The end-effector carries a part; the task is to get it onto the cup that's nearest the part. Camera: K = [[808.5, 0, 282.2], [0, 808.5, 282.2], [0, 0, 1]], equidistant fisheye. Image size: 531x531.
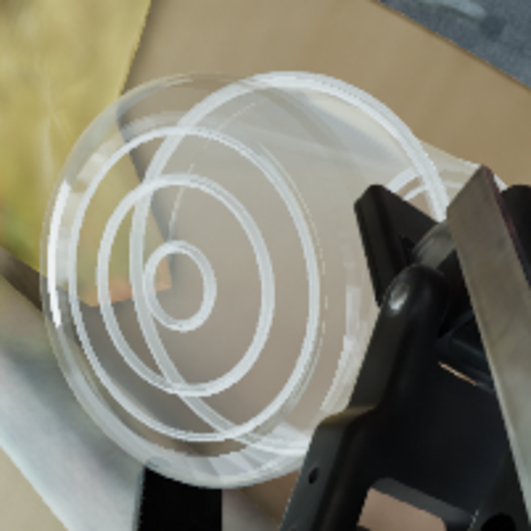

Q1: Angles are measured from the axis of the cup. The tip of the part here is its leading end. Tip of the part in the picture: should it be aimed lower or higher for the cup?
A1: lower
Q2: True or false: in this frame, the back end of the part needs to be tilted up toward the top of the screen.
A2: True
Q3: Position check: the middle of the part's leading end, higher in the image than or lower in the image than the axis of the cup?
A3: Lower
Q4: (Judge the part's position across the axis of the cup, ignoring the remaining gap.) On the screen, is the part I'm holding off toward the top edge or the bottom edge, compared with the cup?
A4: bottom
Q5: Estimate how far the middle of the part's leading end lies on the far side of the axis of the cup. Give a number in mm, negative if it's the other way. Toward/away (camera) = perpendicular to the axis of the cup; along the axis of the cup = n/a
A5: 11.0
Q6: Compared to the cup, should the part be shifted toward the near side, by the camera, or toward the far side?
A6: Toward the near side, 11.0 mm.
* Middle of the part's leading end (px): (200, 282)
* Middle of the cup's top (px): (270, 265)
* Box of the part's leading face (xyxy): [59, 72, 390, 483]
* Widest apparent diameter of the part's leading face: 412 px
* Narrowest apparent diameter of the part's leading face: 329 px
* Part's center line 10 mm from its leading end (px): (172, 287)
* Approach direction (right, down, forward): [0.53, -0.08, 0.84]
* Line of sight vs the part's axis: 38°
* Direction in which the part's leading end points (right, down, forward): [0.53, -0.11, 0.84]
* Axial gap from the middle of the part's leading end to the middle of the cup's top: 13.6 mm
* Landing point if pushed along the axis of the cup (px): (234, 277)
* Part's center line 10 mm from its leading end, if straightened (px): (172, 285)
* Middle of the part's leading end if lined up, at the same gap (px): (237, 269)
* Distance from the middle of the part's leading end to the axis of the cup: 11.1 mm
